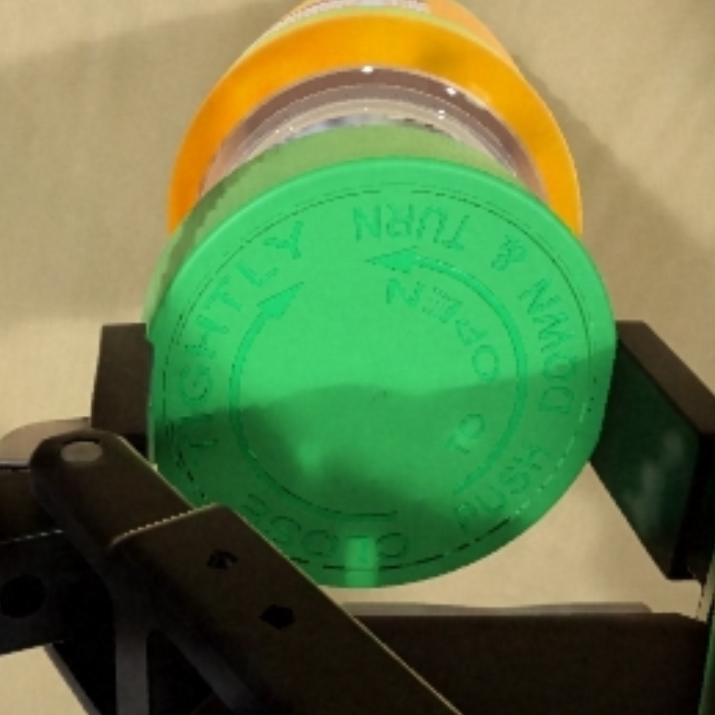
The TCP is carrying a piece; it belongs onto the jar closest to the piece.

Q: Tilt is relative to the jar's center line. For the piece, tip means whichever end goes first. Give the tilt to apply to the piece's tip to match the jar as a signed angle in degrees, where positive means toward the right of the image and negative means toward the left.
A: +11°
